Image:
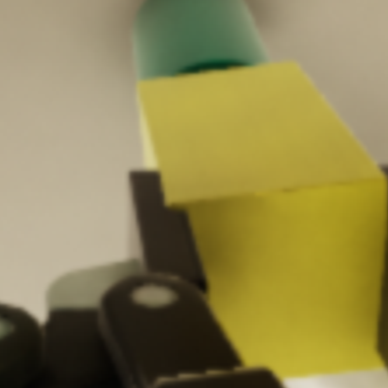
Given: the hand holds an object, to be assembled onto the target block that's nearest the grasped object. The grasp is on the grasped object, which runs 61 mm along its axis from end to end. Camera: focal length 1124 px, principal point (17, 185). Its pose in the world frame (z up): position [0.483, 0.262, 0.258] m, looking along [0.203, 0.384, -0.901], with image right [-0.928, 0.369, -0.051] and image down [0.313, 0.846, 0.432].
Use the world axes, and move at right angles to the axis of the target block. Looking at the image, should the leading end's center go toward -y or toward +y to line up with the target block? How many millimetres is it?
1.6 mm -y
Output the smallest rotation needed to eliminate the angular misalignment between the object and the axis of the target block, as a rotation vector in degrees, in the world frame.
[-4, 3, 0]
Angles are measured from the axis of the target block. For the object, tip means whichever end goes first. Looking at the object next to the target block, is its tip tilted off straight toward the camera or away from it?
Its tip is tilted off away from the camera.
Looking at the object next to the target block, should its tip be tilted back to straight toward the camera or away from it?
Its tip should be tilted back toward the camera.
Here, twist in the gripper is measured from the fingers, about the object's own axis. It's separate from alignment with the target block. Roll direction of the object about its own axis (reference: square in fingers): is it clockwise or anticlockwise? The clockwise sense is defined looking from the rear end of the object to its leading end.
anticlockwise
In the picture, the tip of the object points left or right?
left
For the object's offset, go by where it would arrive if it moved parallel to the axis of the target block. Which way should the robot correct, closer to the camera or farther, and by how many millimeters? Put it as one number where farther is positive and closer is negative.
-1.6 mm
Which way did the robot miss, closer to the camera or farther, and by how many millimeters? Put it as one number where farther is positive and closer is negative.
+1.6 mm
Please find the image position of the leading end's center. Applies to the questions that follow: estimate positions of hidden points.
(221, 144)
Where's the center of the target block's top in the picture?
(218, 131)
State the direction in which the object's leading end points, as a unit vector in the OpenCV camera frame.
[0.03, -0.36, 0.93]
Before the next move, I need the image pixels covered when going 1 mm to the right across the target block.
5.4
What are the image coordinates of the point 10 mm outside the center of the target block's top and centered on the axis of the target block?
(224, 153)
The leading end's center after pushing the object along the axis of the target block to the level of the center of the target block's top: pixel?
(220, 139)
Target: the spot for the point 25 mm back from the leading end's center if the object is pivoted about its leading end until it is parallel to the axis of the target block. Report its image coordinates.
(238, 204)
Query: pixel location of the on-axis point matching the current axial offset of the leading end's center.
(219, 137)
